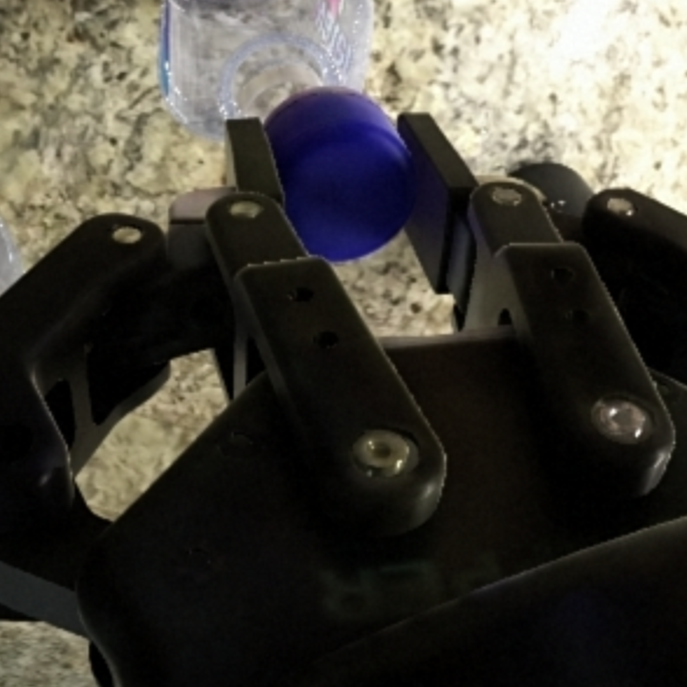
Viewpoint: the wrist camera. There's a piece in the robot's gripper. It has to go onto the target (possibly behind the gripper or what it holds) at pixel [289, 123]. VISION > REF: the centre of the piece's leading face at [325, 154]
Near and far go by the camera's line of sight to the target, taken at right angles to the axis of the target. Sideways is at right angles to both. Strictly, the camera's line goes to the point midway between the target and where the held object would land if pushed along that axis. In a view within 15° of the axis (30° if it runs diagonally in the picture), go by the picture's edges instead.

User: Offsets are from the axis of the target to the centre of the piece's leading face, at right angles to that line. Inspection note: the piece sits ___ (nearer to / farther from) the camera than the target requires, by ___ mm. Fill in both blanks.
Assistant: Nearer to, 2.5 mm
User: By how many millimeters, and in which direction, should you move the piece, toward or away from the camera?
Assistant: 2.5 mm away from the camera
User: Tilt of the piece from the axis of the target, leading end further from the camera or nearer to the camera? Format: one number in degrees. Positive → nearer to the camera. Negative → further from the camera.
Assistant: -4
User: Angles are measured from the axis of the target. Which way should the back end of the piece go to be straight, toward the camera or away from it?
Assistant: Away from the camera, by 4°.
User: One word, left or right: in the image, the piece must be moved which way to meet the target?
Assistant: left
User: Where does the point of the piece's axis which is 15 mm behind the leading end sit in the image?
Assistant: [338, 184]
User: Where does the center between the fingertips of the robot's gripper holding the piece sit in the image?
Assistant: [325, 158]
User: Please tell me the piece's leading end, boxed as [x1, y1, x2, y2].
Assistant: [252, 85, 395, 218]
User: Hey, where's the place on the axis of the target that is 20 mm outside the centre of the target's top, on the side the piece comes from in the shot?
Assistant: [301, 164]
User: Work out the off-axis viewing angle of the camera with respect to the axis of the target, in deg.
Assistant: 27°
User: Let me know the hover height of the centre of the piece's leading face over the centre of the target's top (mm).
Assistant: 23.5 mm
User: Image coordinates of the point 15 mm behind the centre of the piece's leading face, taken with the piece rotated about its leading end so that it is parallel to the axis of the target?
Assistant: [338, 190]
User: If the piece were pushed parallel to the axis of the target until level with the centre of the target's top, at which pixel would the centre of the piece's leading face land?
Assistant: [307, 107]
